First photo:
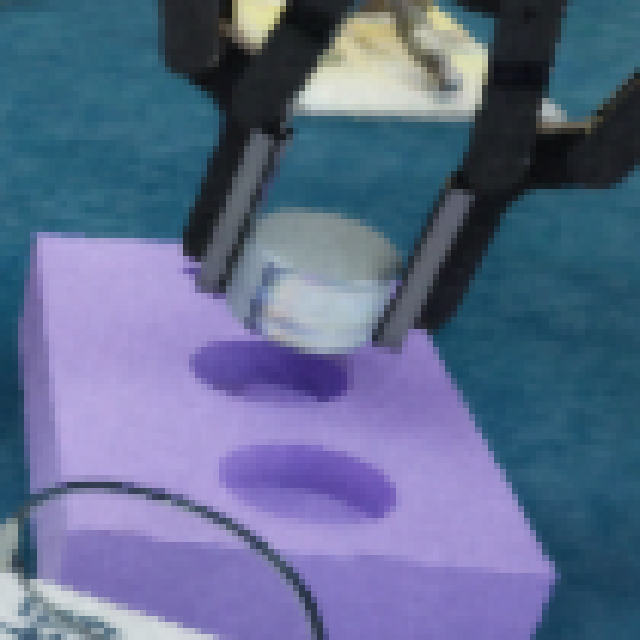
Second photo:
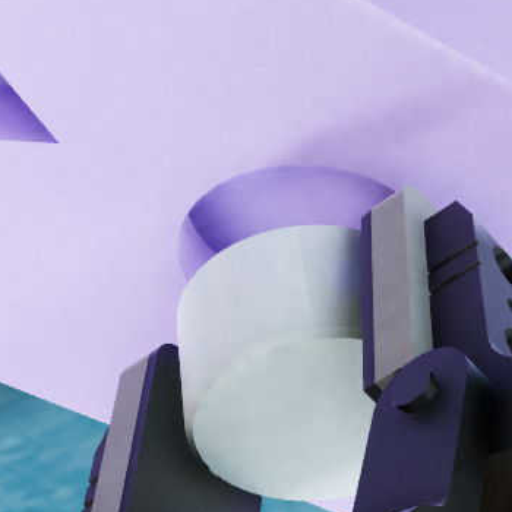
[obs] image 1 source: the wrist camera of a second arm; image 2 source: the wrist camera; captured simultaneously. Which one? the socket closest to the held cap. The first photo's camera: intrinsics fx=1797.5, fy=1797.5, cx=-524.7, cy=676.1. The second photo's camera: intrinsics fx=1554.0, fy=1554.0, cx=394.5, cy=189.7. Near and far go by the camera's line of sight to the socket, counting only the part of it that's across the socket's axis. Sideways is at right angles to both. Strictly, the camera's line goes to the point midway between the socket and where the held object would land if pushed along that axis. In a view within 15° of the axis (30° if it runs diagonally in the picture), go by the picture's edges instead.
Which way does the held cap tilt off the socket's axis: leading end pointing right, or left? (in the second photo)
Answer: Left
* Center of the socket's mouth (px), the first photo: (268, 371)
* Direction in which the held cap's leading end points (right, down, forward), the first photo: [-0.05, 0.74, 0.67]
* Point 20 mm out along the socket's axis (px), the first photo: (288, 292)
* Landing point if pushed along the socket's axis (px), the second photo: (311, 238)
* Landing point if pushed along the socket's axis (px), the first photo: (283, 369)
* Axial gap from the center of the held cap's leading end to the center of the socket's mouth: 14.3 mm
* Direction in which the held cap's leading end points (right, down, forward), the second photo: [-0.15, -0.68, 0.72]
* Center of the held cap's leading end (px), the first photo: (298, 313)
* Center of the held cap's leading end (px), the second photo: (307, 315)
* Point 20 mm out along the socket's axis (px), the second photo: (302, 369)
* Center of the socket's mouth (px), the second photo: (309, 258)
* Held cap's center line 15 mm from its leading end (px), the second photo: (320, 403)
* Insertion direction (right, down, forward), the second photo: [0.00, -0.69, 0.72]
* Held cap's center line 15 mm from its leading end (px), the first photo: (321, 256)

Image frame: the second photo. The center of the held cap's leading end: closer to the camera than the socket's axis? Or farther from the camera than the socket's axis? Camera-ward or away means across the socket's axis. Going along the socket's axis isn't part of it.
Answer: Closer

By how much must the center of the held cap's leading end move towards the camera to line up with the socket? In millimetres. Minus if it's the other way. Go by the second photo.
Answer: -4.1
